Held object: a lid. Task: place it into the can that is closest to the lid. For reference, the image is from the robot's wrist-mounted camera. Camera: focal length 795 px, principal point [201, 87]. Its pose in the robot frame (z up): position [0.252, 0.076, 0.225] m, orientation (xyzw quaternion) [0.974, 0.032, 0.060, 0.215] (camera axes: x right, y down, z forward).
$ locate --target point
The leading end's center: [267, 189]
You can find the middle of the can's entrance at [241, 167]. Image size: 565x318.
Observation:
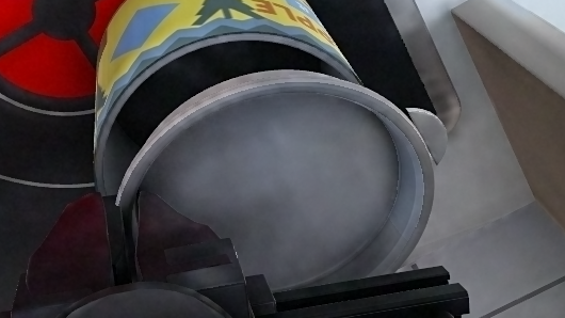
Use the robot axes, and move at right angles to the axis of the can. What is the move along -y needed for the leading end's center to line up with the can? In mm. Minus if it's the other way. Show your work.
Move right ≈ -4.0 mm, along [0.93, 0.36, 0.00]
Move farther from the camera ≈ -2.4 mm, along [0.36, -0.93, 0.00]
y: -4.0 × 0.36 + -2.4 × -0.93 = 0.8 mm
So: -0.8

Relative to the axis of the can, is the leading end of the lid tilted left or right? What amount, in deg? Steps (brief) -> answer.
Leading end at [267, 189]
10 mm back along its center line: [278, 221]
If it were straight, that would be at [276, 216]
The difference has a component of 0.3 px right
At about 5.07 px/mm, that's 0.3 / 5.07 = 0.1 mm
Its rear end leans asin(0.1 / 10) = 1° that way, so its leading end points left
So: left, 1°

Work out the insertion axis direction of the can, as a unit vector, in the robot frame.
[0.00, 0.00, -1.00]

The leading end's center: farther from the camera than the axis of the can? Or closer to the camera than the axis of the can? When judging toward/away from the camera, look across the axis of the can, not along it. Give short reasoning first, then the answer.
Leading end at [267, 189], can at [241, 167]
Gap along the axis ≈ 7.2 mm
Pushed straight in, it lands at [261, 171]
Its miss has a component of 9.6 px farther from the camera
Scale that way ≈ 3.94 px/mm
Offset = 9.6 / 3.94 = 2.4 mm
So: farther

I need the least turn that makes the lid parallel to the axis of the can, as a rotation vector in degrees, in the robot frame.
[-6, -3, 0]

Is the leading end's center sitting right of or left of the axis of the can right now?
right

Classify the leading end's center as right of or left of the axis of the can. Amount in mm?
right, 4.0 mm

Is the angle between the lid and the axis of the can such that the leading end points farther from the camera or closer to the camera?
closer

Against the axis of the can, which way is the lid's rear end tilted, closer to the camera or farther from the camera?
farther
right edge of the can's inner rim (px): [373, 127]
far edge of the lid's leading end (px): [295, 282]
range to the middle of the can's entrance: 17.2 cm
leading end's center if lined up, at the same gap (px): [246, 185]
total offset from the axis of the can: 4.7 mm
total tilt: 7°
